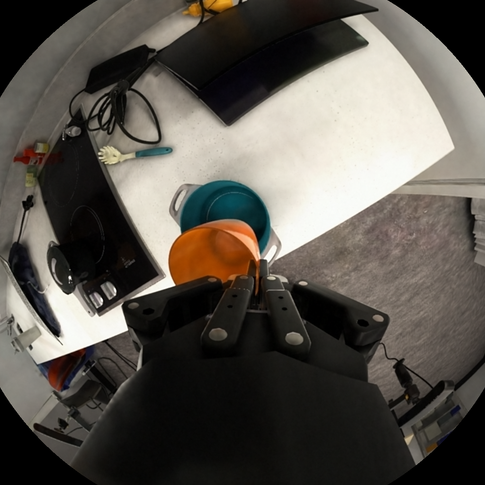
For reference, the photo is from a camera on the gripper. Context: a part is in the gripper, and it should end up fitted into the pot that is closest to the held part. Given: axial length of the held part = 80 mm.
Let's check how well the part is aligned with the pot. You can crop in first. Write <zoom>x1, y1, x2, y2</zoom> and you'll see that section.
<zoom>150, 140, 320, 310</zoom>
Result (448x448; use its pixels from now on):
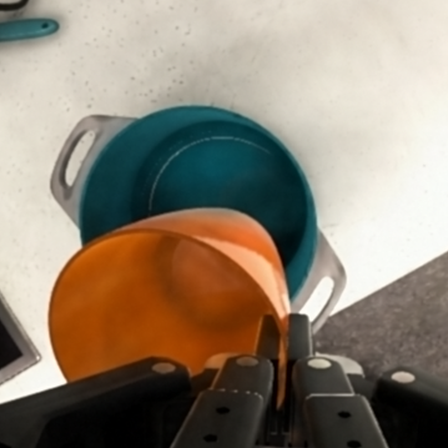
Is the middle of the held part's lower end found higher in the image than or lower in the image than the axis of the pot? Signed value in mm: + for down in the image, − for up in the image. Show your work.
Leading end at (223, 262), pot at (191, 229)
Gap along the axis ≈ 11.0 mm
Pushed straight in, it lands at (226, 257)
Its miss has a component of 26.4 px down in the image
Scale that way ≈ 2.16 px/mm
Offset = 26.4 / 2.16 = 12.2 mm
So: 12.2
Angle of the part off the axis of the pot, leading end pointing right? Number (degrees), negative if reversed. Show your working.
Leading end at (223, 262)
50 mm back along its center line: (188, 311)
If it were straight, that would be at (199, 296)
The difference has a component of 12.5 px left
At about 2.84 px/mm, that's 12.5 / 2.84 = 4.4 mm
Its tail end leans asin(4.4 / 50) = 5° that way, so its leading end points right
So: 5
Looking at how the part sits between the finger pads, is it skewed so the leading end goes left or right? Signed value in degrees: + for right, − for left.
7
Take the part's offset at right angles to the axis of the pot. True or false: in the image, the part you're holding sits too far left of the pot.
False
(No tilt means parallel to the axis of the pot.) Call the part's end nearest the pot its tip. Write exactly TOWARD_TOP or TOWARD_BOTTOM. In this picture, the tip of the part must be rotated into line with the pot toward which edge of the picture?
TOWARD_BOTTOM
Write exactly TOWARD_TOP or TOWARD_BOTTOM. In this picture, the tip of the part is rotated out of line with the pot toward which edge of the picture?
TOWARD_TOP
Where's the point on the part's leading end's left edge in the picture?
(169, 259)
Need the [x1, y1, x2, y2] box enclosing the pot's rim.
[82, 108, 313, 342]
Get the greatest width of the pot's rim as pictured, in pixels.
237 px
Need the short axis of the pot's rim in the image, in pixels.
227 px
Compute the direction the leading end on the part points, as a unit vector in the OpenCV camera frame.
[0.21, -0.35, 0.91]
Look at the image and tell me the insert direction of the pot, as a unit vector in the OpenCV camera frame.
[0.12, -0.24, 0.96]
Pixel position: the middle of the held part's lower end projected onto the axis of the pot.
(186, 234)
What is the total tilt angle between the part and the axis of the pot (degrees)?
9°
